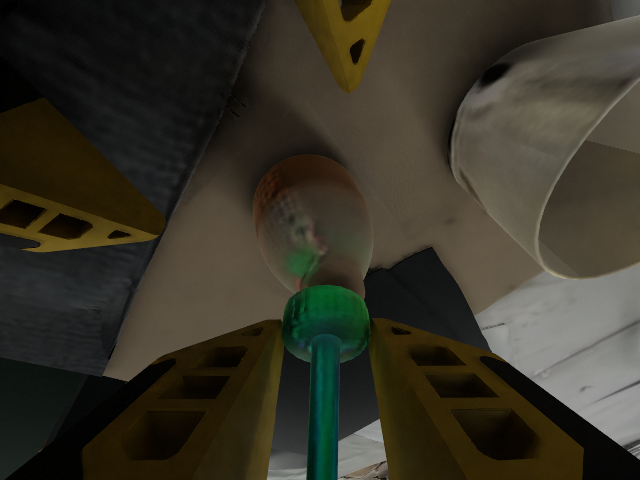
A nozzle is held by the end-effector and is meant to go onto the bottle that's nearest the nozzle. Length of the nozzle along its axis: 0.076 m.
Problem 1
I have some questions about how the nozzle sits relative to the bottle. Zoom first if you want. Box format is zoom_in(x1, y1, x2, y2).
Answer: zoom_in(150, 170, 460, 480)
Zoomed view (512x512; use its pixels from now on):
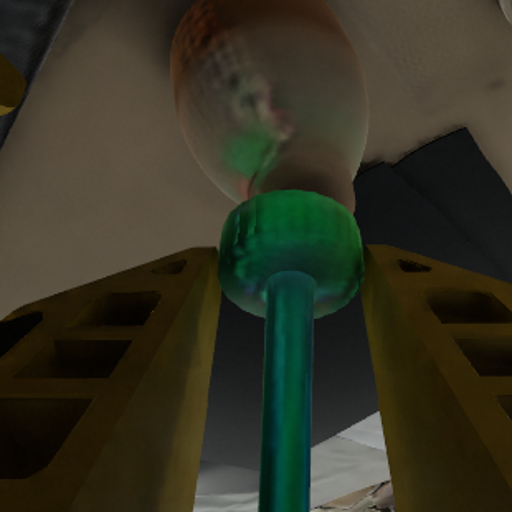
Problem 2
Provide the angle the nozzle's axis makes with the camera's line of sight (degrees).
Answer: 50.8 degrees
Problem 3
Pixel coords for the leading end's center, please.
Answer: [290, 236]
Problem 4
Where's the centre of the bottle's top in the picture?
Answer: [308, 214]
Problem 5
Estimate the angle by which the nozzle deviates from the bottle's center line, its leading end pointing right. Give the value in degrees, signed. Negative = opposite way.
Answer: 10.7
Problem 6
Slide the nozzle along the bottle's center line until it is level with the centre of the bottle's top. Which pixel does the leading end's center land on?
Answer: [285, 217]
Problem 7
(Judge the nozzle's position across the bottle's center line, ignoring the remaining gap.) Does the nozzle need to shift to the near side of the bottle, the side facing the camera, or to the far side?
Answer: far
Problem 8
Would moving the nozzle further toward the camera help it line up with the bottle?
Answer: No
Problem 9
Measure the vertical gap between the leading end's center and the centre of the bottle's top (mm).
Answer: 6.1 mm
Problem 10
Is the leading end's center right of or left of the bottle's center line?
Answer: Left
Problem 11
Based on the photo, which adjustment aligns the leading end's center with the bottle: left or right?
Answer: Right
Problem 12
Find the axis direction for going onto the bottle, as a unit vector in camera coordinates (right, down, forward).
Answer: [-0.18, -0.56, 0.81]
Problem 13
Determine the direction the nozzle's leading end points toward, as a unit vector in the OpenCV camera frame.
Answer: [0.01, -0.58, 0.82]
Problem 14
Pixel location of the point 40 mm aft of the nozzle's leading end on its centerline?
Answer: [292, 439]
